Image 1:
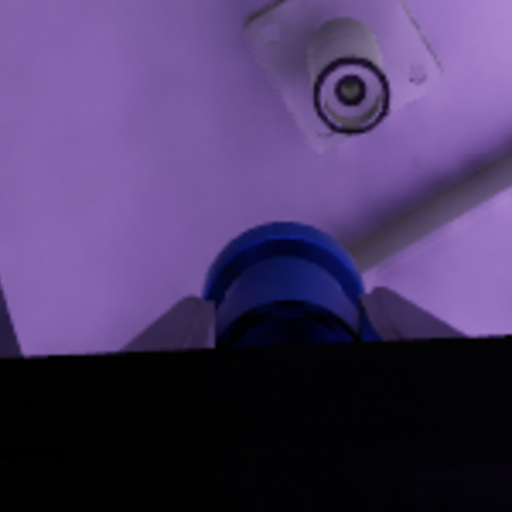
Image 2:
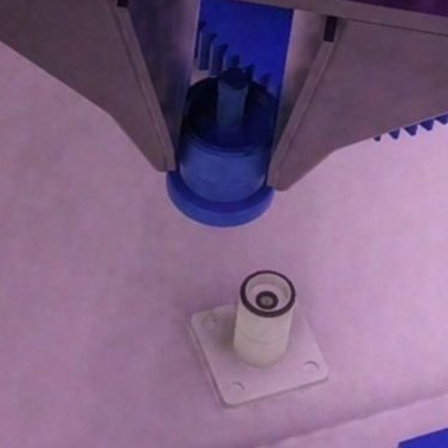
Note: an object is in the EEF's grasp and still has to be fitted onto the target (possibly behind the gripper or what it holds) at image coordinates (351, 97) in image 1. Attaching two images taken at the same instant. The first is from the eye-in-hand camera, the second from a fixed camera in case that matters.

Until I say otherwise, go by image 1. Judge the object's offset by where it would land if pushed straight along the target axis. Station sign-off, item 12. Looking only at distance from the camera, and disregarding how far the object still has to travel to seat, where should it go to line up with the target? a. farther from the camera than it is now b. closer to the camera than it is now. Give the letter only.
b
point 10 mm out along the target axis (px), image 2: (274, 254)
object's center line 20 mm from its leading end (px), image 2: (232, 89)
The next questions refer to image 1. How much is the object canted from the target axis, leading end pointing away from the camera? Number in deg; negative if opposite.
+0.1
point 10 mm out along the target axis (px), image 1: (357, 129)
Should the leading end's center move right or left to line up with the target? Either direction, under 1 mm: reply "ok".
right
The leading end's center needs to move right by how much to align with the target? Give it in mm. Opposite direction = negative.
+8.9
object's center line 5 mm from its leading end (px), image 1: (285, 328)
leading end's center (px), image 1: (283, 302)
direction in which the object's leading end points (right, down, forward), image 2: [-0.14, 0.58, 0.80]
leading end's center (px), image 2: (221, 185)
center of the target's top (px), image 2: (268, 292)
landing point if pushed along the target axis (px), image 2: (205, 320)
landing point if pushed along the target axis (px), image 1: (276, 163)
